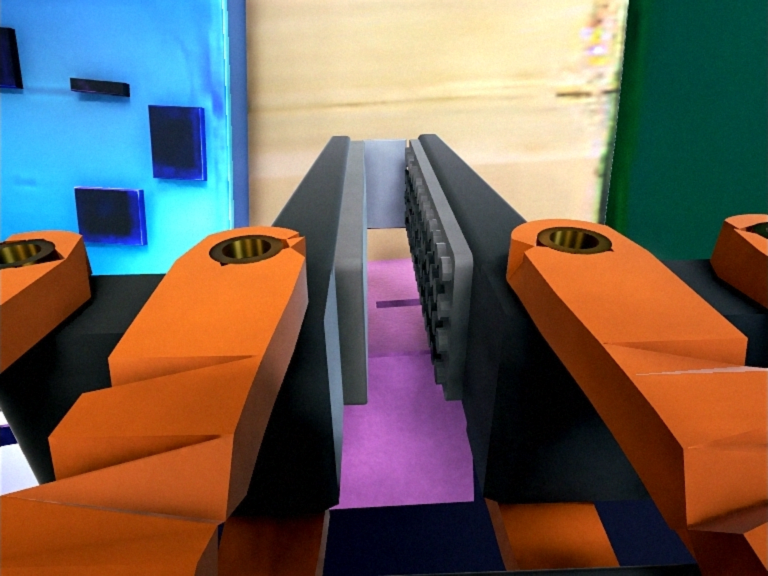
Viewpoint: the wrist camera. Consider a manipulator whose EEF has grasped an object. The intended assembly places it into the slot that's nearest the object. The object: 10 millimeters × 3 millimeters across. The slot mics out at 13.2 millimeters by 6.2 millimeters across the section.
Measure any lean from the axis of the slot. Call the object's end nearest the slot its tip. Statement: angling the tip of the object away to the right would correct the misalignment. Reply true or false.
true

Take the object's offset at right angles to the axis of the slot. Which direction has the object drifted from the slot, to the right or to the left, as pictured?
It has drifted to the left.

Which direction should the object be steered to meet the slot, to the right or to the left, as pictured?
It should be steered to the right.

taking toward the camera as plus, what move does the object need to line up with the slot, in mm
-5.0 mm
